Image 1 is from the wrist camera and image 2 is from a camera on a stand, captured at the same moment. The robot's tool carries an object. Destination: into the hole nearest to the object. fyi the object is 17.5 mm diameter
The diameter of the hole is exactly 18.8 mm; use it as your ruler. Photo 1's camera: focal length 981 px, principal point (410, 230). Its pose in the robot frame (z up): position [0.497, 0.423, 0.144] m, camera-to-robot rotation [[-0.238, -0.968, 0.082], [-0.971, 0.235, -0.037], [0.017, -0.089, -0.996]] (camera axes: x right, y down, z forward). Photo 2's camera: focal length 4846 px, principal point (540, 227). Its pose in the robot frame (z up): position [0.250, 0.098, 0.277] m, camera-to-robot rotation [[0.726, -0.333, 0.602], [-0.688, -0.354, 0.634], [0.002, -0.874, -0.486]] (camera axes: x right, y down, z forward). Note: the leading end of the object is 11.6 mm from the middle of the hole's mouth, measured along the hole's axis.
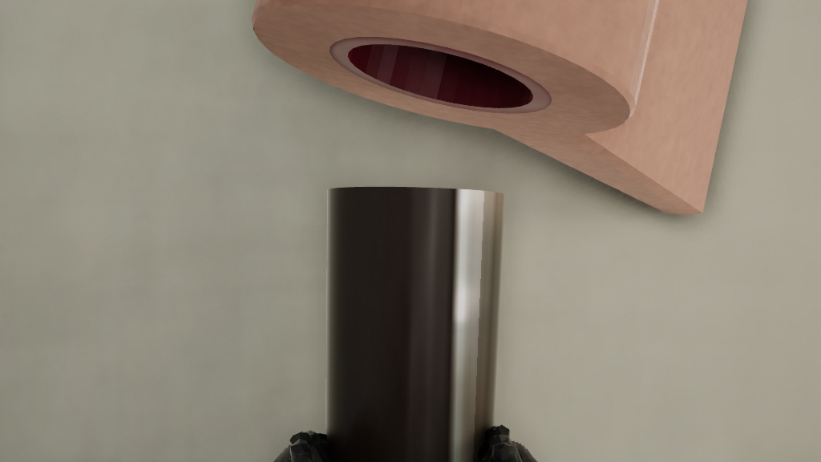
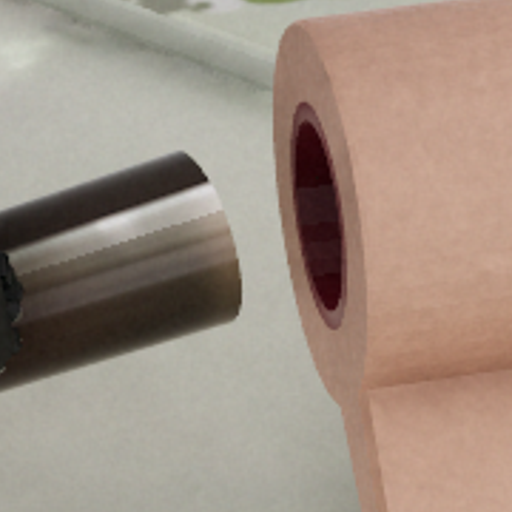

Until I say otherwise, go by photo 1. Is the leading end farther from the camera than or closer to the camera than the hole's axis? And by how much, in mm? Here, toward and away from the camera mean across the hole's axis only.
0 mm

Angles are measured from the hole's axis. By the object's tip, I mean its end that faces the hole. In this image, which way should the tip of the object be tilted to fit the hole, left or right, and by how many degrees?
Right, 12 degrees

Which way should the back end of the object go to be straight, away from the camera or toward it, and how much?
Toward the camera, 4 degrees.

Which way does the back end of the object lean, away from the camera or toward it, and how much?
Away from the camera, 4 degrees.
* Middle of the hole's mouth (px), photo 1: (440, 78)
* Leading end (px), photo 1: (416, 192)
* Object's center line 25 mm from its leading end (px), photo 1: (409, 446)
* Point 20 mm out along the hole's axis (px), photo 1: (393, 273)
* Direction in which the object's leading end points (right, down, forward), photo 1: [0.03, -1.00, 0.02]
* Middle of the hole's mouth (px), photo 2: (318, 215)
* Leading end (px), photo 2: (202, 237)
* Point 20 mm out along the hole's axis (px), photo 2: (117, 243)
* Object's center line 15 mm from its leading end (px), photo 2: (60, 282)
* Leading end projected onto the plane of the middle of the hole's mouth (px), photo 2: (319, 221)
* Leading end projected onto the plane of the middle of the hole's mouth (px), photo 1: (443, 80)
